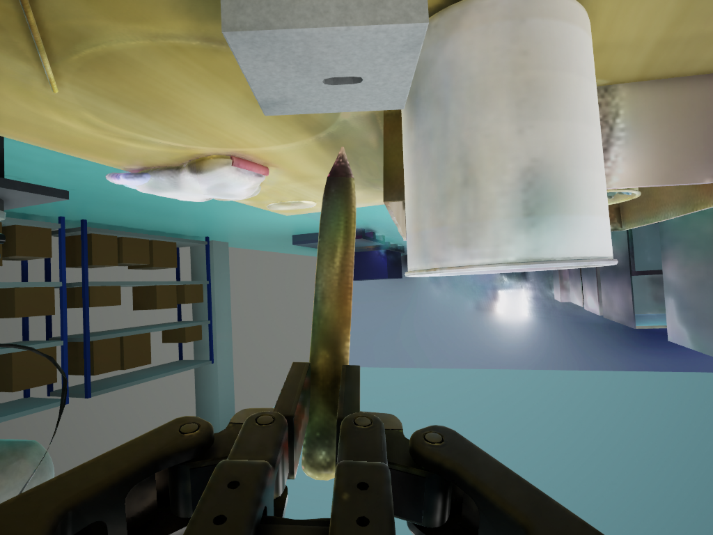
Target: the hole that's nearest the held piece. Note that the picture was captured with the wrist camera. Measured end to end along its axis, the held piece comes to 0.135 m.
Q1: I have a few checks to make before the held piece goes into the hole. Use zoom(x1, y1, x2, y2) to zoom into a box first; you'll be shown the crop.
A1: zoom(240, 30, 470, 260)
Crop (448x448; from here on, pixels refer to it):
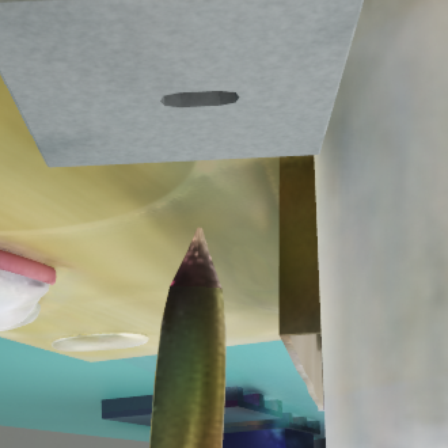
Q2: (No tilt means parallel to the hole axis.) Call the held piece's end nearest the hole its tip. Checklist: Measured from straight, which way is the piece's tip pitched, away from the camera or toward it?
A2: The tip is pitched 12.4° away from the camera.
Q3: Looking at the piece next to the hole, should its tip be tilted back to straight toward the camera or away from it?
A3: Its tip should be tilted back toward the camera.
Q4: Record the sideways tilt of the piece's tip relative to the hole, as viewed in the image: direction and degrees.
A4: Right, 6.1°
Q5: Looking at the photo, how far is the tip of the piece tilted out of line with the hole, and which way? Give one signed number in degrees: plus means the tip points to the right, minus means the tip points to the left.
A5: 6.1°
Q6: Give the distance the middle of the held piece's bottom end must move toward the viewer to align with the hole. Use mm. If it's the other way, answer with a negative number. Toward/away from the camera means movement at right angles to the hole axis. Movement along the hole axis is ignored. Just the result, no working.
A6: -0.1
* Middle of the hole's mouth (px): [199, 99]
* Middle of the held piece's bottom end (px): [199, 227]
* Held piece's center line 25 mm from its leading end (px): [192, 329]
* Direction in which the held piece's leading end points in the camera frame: [0.05, -0.96, 0.26]
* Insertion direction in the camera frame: [-0.05, -1.00, 0.04]
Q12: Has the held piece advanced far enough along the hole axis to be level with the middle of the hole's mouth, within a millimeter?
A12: No
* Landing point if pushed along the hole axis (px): [193, 99]
